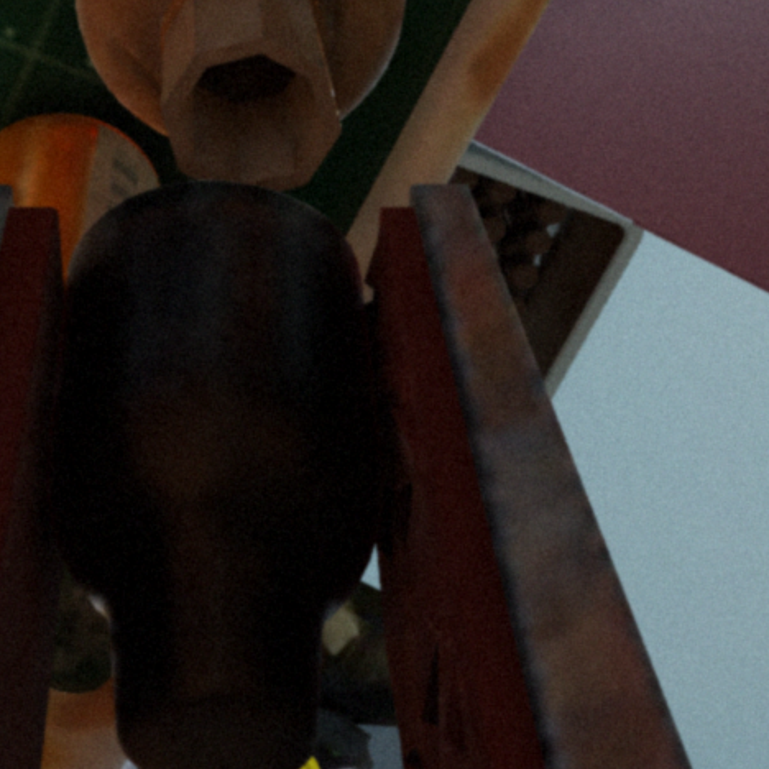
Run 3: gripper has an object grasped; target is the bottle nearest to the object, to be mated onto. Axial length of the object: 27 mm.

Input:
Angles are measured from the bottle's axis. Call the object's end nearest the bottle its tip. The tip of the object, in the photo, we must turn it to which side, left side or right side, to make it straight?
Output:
left
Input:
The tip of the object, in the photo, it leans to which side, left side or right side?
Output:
right
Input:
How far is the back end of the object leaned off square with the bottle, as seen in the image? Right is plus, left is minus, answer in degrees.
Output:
-1.7°
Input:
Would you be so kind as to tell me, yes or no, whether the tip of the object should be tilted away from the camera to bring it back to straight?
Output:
Yes
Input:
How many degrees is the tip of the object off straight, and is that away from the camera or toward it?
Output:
15.0°, toward the camera
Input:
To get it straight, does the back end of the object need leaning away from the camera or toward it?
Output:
Toward the camera
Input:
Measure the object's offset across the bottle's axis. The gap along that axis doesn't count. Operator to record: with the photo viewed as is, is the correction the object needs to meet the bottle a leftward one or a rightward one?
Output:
Rightward
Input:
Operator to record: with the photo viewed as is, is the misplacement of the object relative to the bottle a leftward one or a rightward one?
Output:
Leftward
